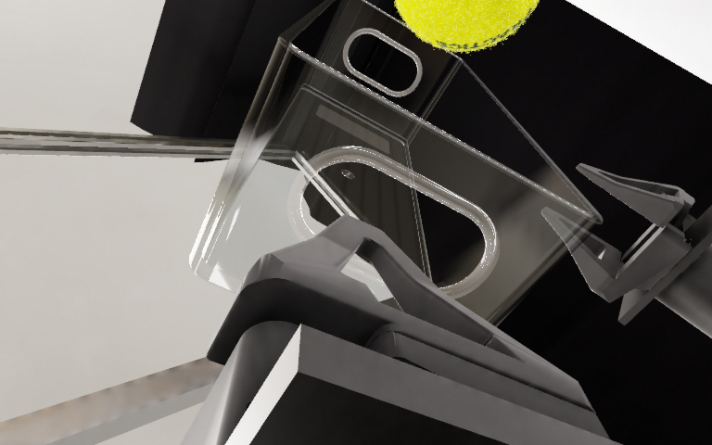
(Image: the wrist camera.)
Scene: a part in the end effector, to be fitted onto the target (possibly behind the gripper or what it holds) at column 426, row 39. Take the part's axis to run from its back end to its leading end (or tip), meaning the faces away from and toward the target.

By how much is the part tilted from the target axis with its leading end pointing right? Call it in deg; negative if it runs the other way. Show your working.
Leading end at (418, 53)
50 mm back along its center line: (366, 142)
If it were straight, that would be at (367, 141)
The difference has a component of 0.2 px left
At about 1.94 px/mm, that's 0.2 / 1.94 = 0.1 mm
Its back end leans asin(0.1 / 50) = 0° that way
=> 0

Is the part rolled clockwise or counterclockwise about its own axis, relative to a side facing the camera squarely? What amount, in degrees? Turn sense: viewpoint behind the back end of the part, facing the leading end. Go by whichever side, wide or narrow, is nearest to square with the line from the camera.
Clockwise, 9°

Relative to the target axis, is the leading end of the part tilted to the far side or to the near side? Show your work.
Leading end at (418, 53)
50 mm back along its center line: (366, 142)
If it were straight, that would be at (367, 141)
The difference has a component of 1.8 px to the near side
At about 0.66 px/mm, that's 1.8 / 0.66 = 2.7 mm
Its back end leans asin(2.7 / 50) = 3° that way, so its leading end points to the far side
=> Far side

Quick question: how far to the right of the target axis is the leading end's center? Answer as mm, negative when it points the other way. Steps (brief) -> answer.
Leading end at (418, 53), target at (426, 39)
Gap along the axis ≈ 7.4 mm
Pushed straight on, it lands at (426, 39)
Its miss has a component of 0.3 px right
Scale that way ≈ 2.17 px/mm
Offset = 0.3 / 2.17 = 0.1 mm
=> 0.1
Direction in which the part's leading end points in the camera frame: [0.48, -0.77, -0.43]
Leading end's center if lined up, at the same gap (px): (417, 53)
